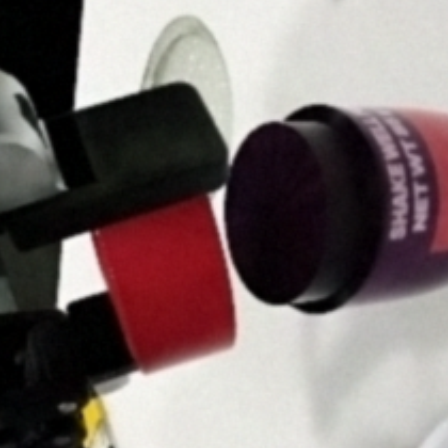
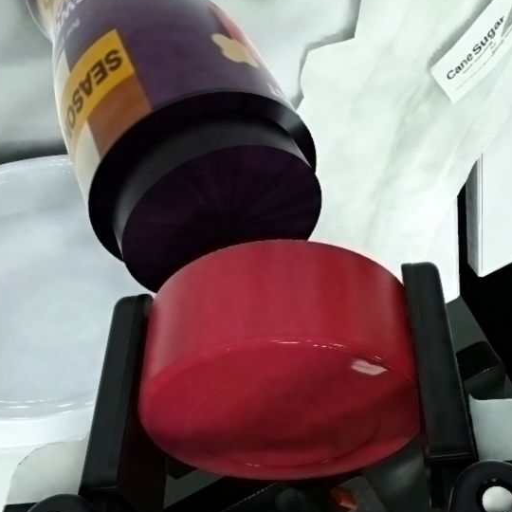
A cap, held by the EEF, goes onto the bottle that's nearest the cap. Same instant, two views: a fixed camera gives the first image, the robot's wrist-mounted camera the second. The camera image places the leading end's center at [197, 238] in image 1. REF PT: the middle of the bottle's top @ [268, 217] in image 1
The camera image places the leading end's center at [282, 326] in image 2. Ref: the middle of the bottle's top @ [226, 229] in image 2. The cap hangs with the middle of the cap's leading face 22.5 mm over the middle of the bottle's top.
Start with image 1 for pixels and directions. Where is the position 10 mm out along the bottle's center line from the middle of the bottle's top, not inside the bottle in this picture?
[232, 220]

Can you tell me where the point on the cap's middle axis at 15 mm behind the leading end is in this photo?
[129, 257]

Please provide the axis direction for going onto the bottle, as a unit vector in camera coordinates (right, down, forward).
[0.88, -0.18, 0.44]

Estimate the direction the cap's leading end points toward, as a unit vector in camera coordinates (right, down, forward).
[0.95, -0.30, 0.10]

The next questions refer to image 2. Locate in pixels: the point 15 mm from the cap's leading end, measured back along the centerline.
[283, 397]

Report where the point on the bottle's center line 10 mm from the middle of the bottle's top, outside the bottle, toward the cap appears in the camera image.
[243, 264]

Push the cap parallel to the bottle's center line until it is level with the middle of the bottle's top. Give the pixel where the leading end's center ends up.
[242, 244]

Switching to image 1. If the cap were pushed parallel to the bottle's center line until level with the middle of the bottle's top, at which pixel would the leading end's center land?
[283, 230]

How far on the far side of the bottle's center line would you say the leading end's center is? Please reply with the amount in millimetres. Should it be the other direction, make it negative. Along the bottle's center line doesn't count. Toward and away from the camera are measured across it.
-6

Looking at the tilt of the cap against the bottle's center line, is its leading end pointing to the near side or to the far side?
near side

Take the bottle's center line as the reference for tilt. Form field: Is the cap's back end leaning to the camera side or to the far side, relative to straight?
The back end leans 18.3° to the far side.

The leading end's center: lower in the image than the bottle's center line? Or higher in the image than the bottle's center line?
lower

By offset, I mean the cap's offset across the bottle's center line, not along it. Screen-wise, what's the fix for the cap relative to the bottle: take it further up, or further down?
Take it further up on the screen.

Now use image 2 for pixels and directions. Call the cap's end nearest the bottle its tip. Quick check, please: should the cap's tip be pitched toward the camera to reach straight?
Yes

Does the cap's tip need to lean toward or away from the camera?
It needs to lean toward the camera.

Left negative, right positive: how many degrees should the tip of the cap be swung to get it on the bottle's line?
-20.4°

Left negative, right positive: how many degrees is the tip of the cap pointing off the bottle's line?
20.4°
